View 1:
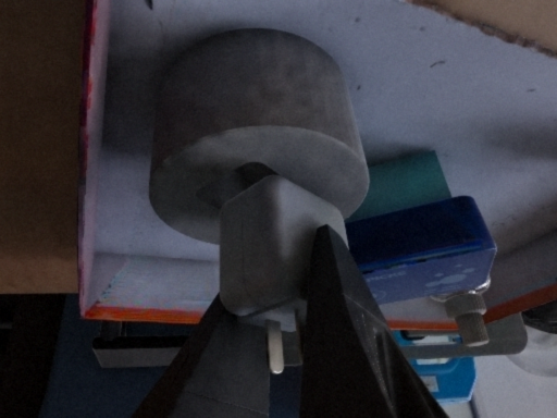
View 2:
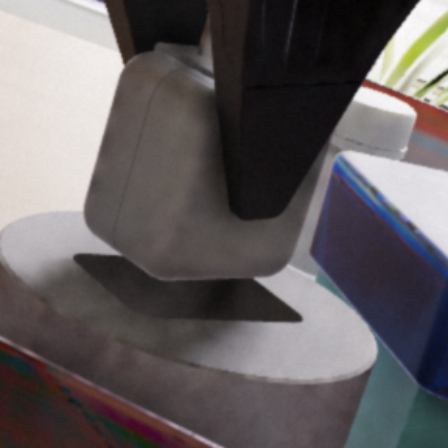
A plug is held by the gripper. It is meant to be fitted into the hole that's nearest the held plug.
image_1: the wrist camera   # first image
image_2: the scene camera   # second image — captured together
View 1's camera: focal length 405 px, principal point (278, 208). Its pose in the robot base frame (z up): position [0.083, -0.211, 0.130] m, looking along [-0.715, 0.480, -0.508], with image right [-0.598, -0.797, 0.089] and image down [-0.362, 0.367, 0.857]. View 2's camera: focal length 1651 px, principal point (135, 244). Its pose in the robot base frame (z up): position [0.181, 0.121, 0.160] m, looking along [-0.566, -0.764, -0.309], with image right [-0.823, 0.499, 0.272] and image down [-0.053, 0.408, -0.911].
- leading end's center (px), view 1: (282, 203)
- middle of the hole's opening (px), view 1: (261, 201)
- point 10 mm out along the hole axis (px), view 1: (263, 224)
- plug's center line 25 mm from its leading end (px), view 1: (288, 265)
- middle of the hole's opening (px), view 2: (188, 287)
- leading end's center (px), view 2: (181, 257)
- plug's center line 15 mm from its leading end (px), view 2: (201, 192)
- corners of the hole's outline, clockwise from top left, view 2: (64, 252), (232, 262), (312, 323), (138, 317)
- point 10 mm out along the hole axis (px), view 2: (202, 244)
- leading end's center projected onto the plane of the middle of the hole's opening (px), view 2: (177, 272)
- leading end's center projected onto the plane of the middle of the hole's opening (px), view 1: (281, 195)

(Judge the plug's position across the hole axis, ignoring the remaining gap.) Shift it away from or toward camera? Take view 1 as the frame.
Away

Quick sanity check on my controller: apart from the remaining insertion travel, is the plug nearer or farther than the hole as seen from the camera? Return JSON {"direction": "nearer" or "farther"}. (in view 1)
{"direction": "nearer"}

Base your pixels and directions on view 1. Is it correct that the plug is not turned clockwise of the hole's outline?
Yes

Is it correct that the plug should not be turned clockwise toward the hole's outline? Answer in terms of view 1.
No

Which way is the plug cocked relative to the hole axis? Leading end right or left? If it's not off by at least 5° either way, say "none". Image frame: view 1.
none

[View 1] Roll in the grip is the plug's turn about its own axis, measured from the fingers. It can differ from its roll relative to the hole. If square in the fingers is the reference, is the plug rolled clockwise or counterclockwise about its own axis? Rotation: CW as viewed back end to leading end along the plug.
counterclockwise

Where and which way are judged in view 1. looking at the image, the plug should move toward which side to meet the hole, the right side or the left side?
the left side

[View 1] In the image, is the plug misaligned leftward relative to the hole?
No

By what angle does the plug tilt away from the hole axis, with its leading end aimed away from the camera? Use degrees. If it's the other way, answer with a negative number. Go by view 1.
0

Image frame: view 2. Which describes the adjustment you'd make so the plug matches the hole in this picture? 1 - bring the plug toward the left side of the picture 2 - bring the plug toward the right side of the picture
2

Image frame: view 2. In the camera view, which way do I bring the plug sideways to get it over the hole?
To the right
